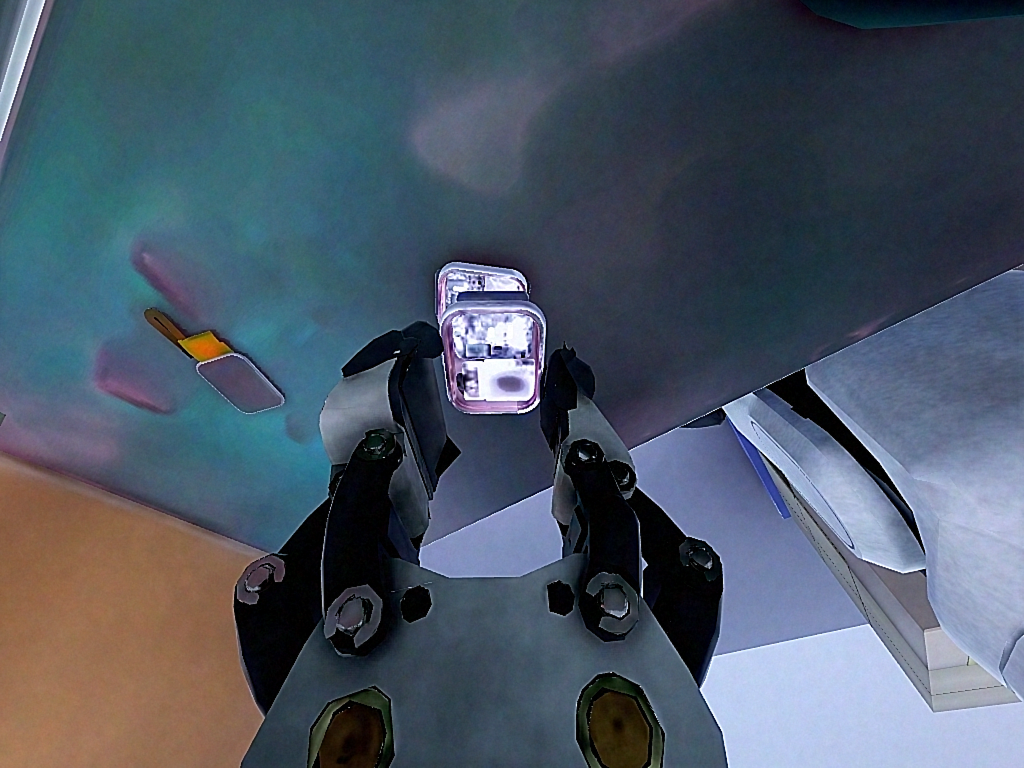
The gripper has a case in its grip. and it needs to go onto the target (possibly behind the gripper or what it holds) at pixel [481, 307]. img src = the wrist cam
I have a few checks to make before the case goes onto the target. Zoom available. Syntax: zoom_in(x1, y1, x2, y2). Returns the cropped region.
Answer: zoom_in(390, 210, 610, 430)
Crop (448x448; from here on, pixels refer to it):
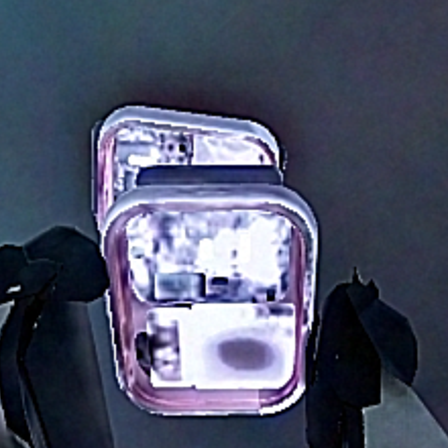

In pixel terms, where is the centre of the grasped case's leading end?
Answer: (213, 287)

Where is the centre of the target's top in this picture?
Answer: (185, 198)

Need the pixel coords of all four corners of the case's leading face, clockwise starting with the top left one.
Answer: (115, 163), (302, 162), (293, 388), (139, 390)

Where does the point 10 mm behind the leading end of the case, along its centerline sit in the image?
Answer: (211, 312)

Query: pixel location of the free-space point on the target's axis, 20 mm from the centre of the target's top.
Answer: (181, 235)

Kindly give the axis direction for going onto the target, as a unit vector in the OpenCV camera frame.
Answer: [-0.02, -0.61, 0.79]

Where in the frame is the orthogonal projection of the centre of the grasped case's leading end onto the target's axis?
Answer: (173, 302)

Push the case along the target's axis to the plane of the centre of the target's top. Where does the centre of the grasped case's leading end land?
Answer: (216, 185)

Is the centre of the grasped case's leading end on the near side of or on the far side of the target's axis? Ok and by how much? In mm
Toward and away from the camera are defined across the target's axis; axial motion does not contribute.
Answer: 4.4 mm to the near side

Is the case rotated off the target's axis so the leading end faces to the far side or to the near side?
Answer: far side

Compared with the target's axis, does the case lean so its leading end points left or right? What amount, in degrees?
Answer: 1° right

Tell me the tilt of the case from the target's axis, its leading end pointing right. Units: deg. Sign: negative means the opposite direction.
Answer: 1

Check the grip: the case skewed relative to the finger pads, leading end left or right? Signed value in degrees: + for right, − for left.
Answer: 1

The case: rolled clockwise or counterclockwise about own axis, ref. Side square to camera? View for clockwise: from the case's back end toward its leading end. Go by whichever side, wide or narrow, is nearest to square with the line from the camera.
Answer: counterclockwise
